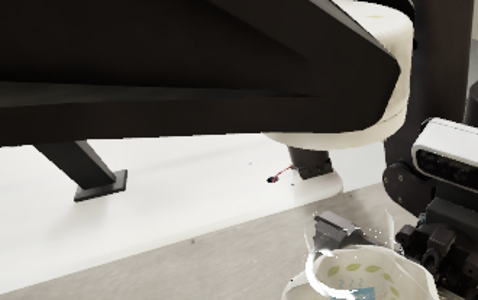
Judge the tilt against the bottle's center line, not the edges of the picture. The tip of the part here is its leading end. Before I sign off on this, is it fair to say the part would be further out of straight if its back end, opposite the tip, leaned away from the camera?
No

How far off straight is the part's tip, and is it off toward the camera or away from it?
1.8°, away from the camera

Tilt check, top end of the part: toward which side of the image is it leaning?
Right
